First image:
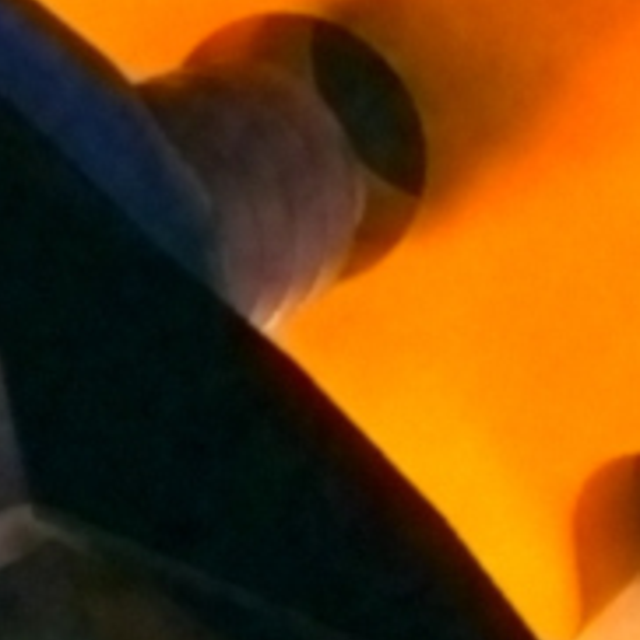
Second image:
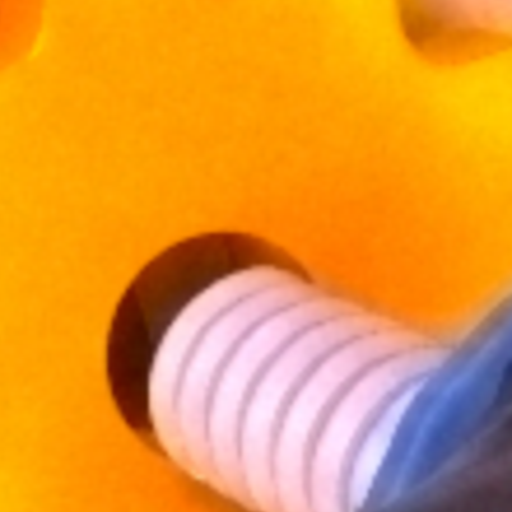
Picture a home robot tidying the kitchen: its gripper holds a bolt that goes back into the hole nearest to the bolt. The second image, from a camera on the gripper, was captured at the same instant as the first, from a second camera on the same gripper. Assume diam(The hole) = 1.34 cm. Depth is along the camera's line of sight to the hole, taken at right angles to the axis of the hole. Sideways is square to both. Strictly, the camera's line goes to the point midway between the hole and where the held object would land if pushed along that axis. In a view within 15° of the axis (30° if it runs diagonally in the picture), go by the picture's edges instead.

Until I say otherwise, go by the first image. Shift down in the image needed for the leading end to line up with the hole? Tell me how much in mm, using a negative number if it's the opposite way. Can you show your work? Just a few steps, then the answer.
Leading end at [258, 168], hole at [290, 148]
Gap along the axis ≈ 3.6 mm
Pushed straight in, it lands at [287, 152]
Its miss has a component of 2.2 px down in the image
Scale that way ≈ 20.75 px/mm
Offset = 2.2 / 20.75 = 0.1 mm
Answer: -0.1
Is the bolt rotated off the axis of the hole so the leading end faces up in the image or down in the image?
down
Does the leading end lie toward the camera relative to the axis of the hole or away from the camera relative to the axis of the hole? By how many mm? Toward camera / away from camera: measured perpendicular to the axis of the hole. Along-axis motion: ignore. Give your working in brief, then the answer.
The first image: leading end at [258, 168], hole at [290, 148]
The second image: leading end at [238, 359], hole at [220, 349]
Let g be the gap along the axis, d the offset away from the first image's camera, and s the offset downward in the first image
s ≈ 0.1 mm
In the first image it looks 1.8 mm out along the axis: 0.43 g + 0.9 d = 1.8
In the second image it looks 1.2 mm out along the axis: 0.4 g - 0.86 d - 0.31 s = 1.2
Solving: g = 3.6 mm, d = 0.3 mm
Answer: away, 0.3 mm
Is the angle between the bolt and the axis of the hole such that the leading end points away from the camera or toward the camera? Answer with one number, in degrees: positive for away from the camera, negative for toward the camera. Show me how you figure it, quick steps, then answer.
Leading end at [258, 168]
10 mm back along its center line: [179, 200]
If it were straight, that would be at [171, 214]
The difference has a component of 13.7 px toward the camera
At about 19.61 px/mm, that's 13.7 / 19.61 = 0.7 mm
Its back end leans asin(0.7 / 10) = 4° that way, so its leading end points away from the camera
Answer: 4
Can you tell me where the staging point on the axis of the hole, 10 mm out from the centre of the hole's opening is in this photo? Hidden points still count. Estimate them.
[206, 193]
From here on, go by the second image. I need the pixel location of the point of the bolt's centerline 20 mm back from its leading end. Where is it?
[403, 446]
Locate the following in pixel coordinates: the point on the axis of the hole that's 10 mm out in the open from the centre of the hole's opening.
[283, 384]
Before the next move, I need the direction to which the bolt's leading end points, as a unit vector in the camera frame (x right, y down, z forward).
[-0.44, -0.10, 0.89]
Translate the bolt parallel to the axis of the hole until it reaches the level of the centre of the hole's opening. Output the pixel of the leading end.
[216, 347]
